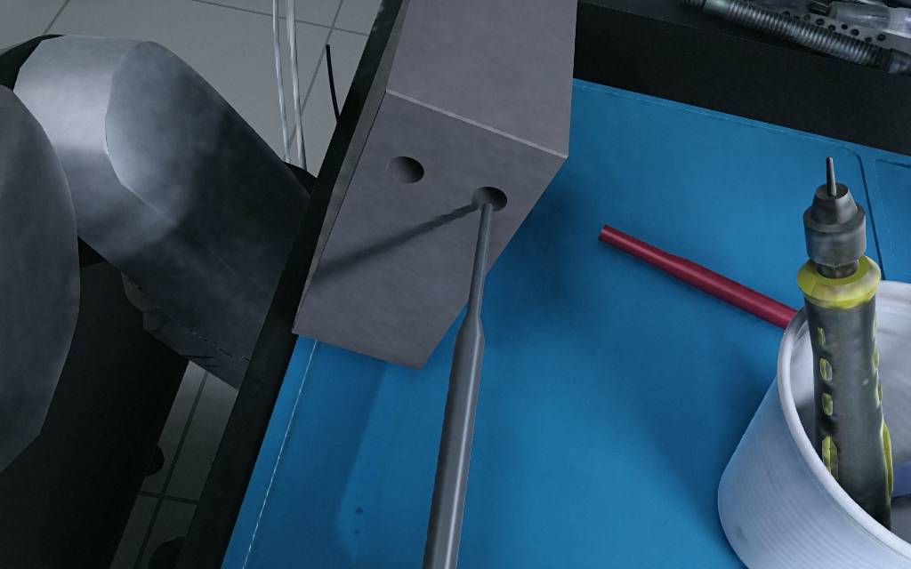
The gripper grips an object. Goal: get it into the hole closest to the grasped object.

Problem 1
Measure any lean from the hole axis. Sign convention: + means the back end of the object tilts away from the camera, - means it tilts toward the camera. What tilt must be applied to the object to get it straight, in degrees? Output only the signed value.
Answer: -4
